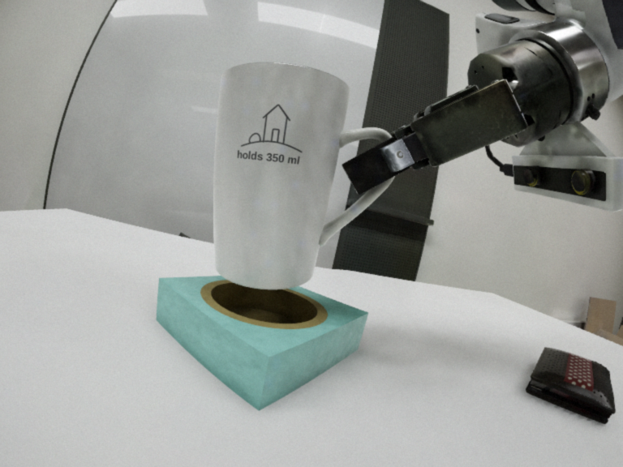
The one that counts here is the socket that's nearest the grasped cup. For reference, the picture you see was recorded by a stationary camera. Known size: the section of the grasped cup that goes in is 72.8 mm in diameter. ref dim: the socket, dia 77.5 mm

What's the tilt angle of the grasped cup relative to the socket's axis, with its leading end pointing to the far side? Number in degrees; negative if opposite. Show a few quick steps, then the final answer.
If it were straight, the grasped cup would be seen about 78° from end-on
It's seen about 68° from end-on
Its top leans 78 - 68 = 10° to the near side, so its leading end points to the far side
=> 10
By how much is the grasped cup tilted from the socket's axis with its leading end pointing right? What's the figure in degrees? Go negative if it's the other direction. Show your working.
Leading end at [264, 267]
50 mm back along its center line: [270, 197]
If it were straight, that would be at [278, 198]
The difference has a component of 7.5 px left
At about 1.47 px/mm, that's 7.5 / 1.47 = 5.1 mm
Its top leans asin(5.1 / 50) = 6° that way, so its leading end points right
=> 6
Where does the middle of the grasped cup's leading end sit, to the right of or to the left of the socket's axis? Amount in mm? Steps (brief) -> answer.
Leading end at [264, 267], socket at [264, 300]
Gap along the axis ≈ 22.9 mm
Pushed straight in, it lands at [258, 297]
Its miss has a component of 6.4 px left
Scale that way ≈ 1.38 px/mm
Offset = 6.4 / 1.38 = 4.6 mm
=> left, 4.6 mm
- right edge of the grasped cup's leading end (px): [313, 272]
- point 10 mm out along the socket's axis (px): [267, 287]
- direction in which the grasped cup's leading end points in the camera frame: [-0.13, 0.96, 0.24]
